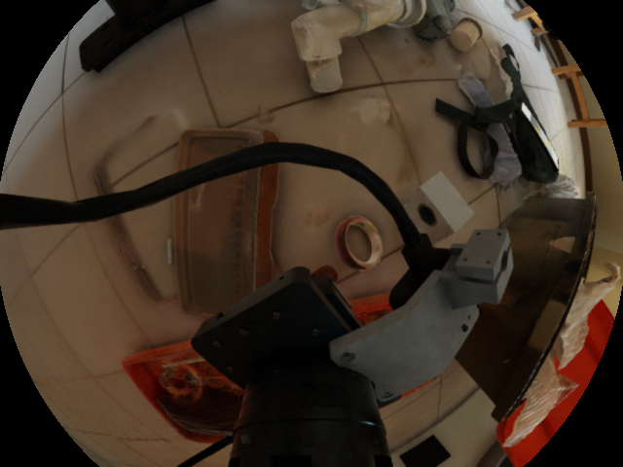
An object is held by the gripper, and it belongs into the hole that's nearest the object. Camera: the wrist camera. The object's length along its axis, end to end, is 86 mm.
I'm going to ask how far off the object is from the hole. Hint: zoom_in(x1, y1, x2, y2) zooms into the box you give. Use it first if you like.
zoom_in(300, 120, 490, 310)
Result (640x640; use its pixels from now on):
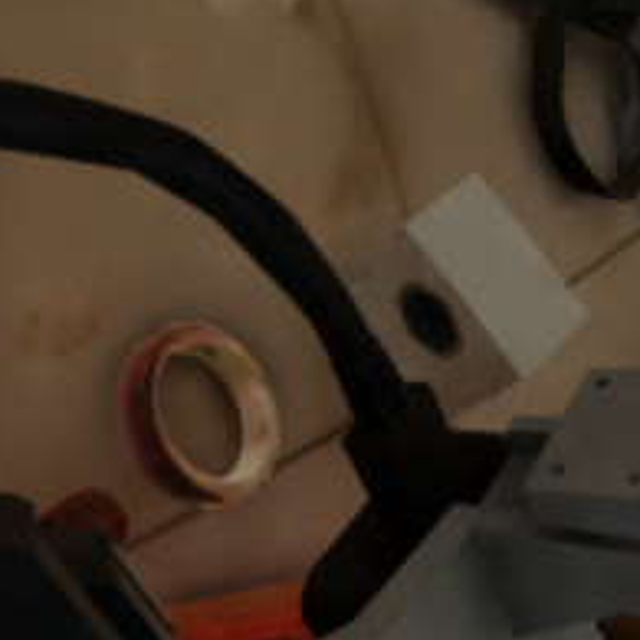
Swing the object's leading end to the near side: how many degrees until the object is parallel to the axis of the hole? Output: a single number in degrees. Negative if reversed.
-9
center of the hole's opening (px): (428, 320)
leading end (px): (120, 503)
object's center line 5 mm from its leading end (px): (104, 515)
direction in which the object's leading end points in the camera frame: [0.81, -0.59, -0.04]
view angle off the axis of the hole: 56 degrees
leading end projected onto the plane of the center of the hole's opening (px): (407, 292)
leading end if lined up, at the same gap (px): (143, 536)
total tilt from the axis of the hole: 9 degrees
